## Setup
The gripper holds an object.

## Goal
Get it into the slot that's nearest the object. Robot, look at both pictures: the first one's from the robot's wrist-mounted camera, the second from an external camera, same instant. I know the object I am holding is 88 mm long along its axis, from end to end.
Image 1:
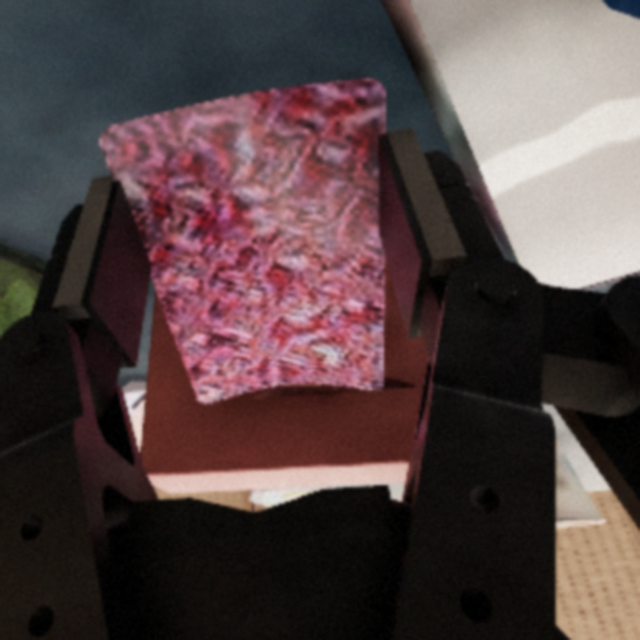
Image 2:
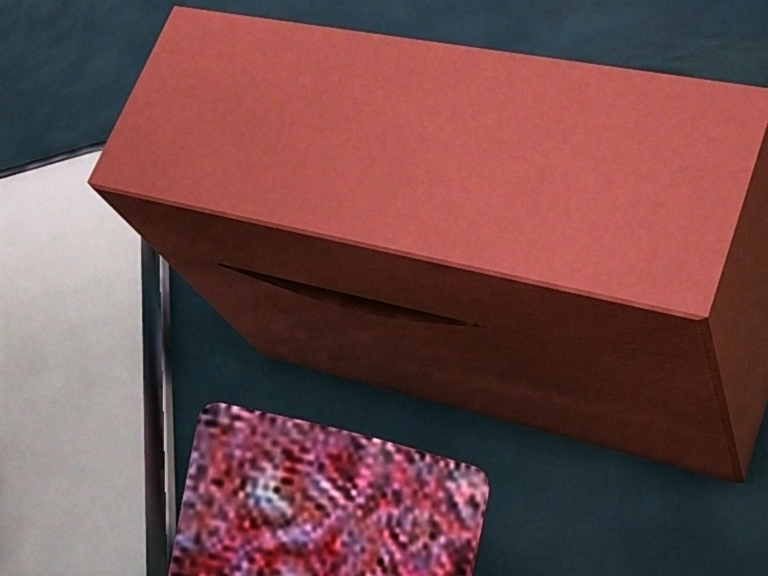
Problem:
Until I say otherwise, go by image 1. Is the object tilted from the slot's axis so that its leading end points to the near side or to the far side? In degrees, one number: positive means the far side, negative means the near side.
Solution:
-20
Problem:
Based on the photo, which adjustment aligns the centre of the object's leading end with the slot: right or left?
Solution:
Right
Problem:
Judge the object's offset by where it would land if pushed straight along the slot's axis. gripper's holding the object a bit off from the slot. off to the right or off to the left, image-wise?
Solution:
to the left
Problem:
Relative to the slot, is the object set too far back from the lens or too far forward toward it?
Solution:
Too far forward toward the lens, 12.3 mm.
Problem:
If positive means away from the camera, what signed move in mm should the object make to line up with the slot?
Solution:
+12.3 mm
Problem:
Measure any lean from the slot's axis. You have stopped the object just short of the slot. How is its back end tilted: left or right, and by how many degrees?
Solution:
Left, 3°
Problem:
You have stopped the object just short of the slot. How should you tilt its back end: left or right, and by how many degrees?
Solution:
Right, 3°
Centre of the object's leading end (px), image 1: (289, 391)
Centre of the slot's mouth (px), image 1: (331, 381)
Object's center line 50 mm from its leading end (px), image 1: (265, 259)
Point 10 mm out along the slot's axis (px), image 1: (331, 371)
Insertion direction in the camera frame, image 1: [0.14, 0.51, 0.85]
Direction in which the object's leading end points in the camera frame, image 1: [0.17, 0.77, 0.61]
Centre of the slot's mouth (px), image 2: (352, 302)
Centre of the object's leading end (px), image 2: (347, 432)
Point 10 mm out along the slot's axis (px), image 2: (333, 349)
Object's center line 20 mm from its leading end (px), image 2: (324, 547)
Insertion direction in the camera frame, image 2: [0.35, -0.88, 0.31]
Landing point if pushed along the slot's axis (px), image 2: (402, 292)
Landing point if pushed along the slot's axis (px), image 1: (294, 416)
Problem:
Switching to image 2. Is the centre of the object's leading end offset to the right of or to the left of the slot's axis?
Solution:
Right
